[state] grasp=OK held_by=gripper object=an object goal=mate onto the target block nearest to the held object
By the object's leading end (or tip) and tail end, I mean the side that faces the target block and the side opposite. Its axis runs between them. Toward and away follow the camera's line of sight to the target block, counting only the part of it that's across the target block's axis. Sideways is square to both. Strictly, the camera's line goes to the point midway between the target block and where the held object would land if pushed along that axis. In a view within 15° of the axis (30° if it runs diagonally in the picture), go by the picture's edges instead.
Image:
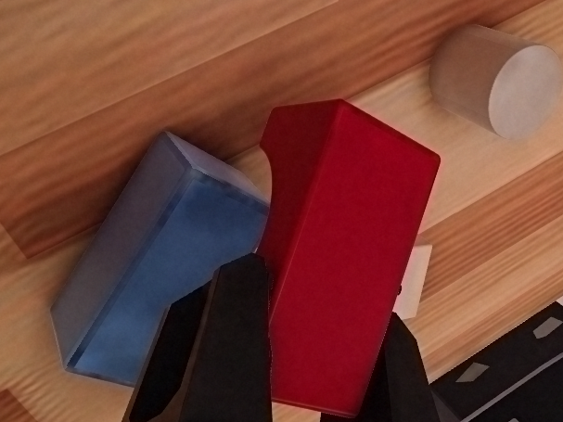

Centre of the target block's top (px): x=175, y=291
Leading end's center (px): x=279, y=248
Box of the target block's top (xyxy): [61, 167, 282, 397]
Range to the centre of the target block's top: 16.5 cm
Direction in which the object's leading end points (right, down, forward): [-0.57, -0.11, 0.81]
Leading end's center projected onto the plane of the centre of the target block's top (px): x=259, y=225
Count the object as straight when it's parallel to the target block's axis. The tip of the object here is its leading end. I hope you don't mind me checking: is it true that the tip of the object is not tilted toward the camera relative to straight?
Yes
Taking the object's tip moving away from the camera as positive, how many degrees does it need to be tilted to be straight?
-14.7°
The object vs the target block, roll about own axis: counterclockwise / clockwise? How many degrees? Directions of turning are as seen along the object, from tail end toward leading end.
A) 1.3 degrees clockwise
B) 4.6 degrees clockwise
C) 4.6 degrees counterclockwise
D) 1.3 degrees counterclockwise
C
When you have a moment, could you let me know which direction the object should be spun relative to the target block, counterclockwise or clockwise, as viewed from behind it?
Clockwise
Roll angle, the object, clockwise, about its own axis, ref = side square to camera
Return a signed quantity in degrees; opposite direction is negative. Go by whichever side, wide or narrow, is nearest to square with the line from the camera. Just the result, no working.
6.5
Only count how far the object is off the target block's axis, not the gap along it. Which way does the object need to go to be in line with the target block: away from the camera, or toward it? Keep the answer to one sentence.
It needs to go away from the camera.
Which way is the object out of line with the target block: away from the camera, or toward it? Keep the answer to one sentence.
It is out of line toward the camera.
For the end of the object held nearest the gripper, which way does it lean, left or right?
right
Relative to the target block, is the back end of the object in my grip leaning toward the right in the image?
Yes
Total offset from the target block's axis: 26.5 mm
